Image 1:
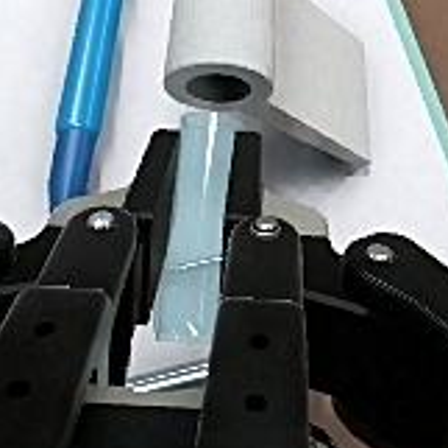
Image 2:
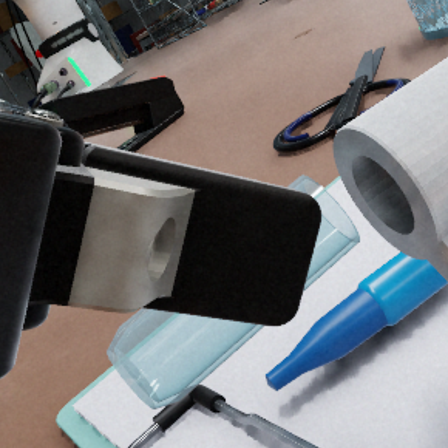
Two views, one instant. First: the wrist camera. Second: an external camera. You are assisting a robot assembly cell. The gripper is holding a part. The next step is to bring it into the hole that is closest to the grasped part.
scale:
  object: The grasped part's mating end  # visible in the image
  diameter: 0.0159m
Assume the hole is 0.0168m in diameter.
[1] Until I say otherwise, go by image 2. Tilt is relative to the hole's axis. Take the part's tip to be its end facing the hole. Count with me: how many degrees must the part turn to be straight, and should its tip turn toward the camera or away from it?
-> 5 degrees, away from the camera.
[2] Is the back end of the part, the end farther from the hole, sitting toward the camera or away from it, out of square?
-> Away from it
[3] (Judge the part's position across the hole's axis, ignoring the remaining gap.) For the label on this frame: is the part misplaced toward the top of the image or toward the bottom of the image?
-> Top
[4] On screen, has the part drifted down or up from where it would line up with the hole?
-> Up
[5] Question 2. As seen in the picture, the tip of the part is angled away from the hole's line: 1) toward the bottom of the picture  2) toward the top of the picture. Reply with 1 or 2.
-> 2
